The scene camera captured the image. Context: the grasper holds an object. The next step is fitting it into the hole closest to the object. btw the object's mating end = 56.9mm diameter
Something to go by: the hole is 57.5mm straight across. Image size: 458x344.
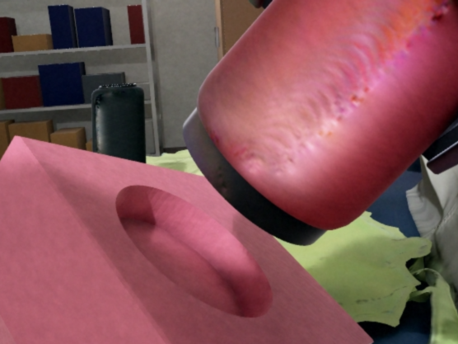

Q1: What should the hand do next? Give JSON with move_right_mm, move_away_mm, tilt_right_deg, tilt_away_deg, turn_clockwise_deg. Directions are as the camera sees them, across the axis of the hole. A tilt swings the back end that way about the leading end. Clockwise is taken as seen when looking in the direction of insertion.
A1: {"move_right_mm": -0.5, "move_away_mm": -1.2, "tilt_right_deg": -5, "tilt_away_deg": 8, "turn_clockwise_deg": 0}
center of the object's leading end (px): (253, 177)
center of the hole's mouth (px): (197, 245)
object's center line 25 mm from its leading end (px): (312, 114)
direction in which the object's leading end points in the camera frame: [-0.61, 0.67, 0.43]
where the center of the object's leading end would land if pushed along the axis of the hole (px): (199, 245)
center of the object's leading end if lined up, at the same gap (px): (251, 177)
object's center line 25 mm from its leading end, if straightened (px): (307, 108)
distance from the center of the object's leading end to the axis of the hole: 1 mm
